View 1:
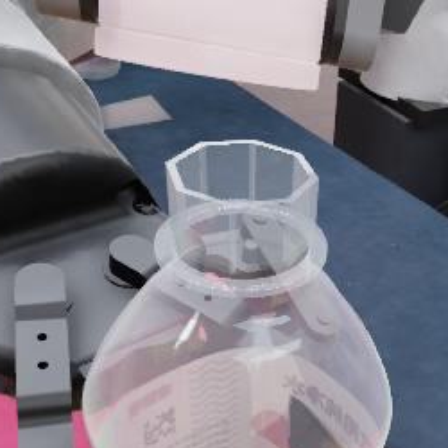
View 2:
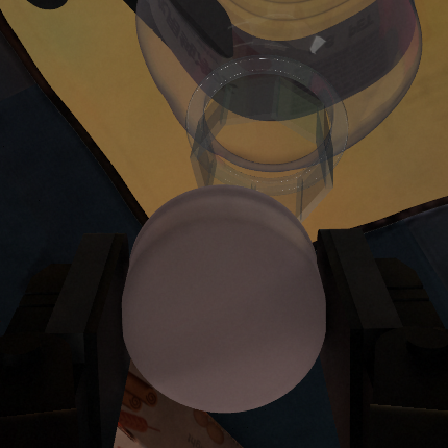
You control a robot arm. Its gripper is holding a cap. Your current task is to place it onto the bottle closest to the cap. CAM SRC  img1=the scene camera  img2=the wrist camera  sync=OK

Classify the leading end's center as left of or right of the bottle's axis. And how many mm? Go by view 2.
Left, 4.0 mm

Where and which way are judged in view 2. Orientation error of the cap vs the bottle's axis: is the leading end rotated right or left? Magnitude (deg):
Left, 4°

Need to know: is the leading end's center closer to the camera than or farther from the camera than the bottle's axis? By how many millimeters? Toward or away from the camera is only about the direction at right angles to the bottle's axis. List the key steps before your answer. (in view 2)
View 2: leading end at (223, 275), bottle at (261, 173)
View 1: leading end at (211, 72), bottle at (243, 170)
Let g be the gap along the axis, d the offset away from view 2's camera, and s the offset to the right in view 2
s ≈ -4.0 mm
In view 2 it looks 17.8 mm out along the axis: 0.57 g + 0.82 d + 0.02 s = 17.8
In view 1 it looks 14.4 mm out along the axis: 0.89 g - 0.45 d - 0.04 s = 14.4
Solving: g = 20.0 mm, d = 7.9 mm
Final answer: Farther, 7.9 mm

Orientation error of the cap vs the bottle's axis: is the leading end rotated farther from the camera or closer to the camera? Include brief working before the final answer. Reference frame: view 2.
Leading end at (223, 275)
10 mm back along its center line: (223, 301)
If it were straight, that would be at (216, 316)
The difference has a component of 14.5 px closer to the camera
At about 4.76 px/mm, that's 14.5 / 4.76 = 3.0 mm
Its rear end leans asin(3.0 / 10) = 17° that way, so its leading end points farther from the camera
Final answer: Farther
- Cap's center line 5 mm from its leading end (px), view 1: (213, 37)
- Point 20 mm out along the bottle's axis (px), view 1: (242, 57)
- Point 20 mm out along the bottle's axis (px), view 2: (252, 242)
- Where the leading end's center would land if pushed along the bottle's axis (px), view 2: (234, 204)
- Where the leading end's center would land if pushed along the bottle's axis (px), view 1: (215, 189)

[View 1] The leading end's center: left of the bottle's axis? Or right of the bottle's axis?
Left

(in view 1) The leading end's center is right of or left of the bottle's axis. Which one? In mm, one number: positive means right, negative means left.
-4.8

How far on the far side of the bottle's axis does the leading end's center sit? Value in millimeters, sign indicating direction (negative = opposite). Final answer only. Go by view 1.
-7.4
